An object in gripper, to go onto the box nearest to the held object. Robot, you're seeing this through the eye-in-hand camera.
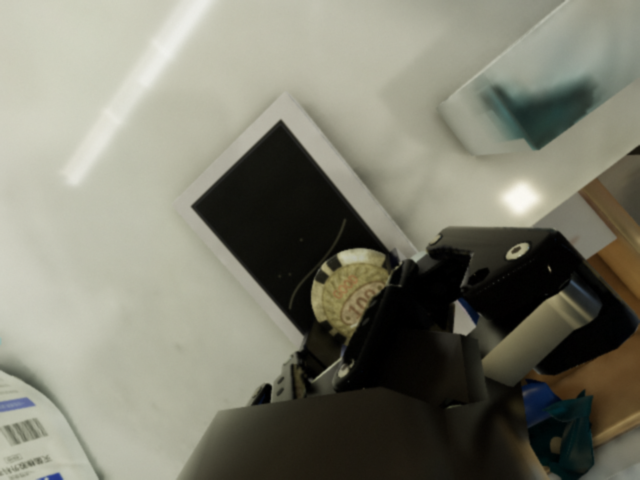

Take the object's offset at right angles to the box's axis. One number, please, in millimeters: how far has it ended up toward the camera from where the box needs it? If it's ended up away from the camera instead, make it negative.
-8.7 mm
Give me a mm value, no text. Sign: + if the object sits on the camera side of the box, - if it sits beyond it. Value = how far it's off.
-8.7
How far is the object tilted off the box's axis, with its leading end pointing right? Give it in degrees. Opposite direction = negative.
-2
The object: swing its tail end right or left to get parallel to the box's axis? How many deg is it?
2° left
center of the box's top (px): x=321, y=266
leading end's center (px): x=362, y=297
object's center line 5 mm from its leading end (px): x=363, y=301
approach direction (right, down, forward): [0.14, -0.23, 0.96]
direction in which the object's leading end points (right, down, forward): [0.10, -0.25, 0.96]
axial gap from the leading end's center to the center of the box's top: 11.4 mm
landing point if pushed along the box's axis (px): x=363, y=290
